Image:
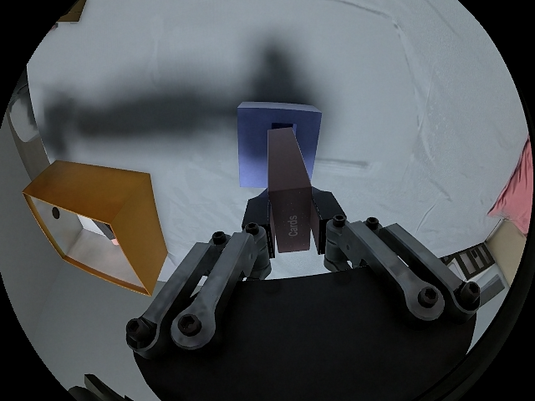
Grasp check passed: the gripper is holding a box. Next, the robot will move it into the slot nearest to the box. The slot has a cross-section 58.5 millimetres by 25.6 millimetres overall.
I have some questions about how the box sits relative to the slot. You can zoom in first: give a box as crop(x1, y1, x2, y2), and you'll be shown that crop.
crop(160, 90, 370, 300)
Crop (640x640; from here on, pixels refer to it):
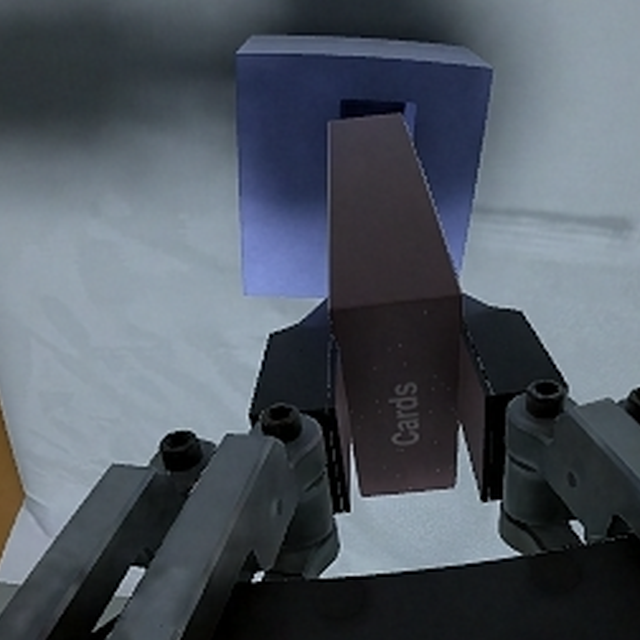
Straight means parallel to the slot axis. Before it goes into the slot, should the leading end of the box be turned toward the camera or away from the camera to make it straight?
away
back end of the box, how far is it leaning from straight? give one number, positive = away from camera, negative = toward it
+3°
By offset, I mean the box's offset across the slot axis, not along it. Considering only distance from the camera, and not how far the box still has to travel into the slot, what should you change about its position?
Move it farther from the camera
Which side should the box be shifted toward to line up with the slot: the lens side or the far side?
the far side
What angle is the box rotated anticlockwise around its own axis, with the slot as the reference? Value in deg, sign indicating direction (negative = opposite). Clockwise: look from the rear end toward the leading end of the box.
10
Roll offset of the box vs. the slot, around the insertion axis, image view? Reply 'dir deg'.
ccw 10
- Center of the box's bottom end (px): [373, 198]
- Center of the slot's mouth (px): [372, 180]
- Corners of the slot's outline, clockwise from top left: [340, 98], [416, 103], [399, 253], [332, 250]
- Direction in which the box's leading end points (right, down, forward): [0.00, -0.65, 0.76]
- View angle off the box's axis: 27 degrees
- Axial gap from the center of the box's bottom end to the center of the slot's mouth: 25.8 mm
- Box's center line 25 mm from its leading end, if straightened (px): [380, 235]
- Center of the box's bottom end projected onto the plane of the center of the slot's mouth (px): [368, 168]
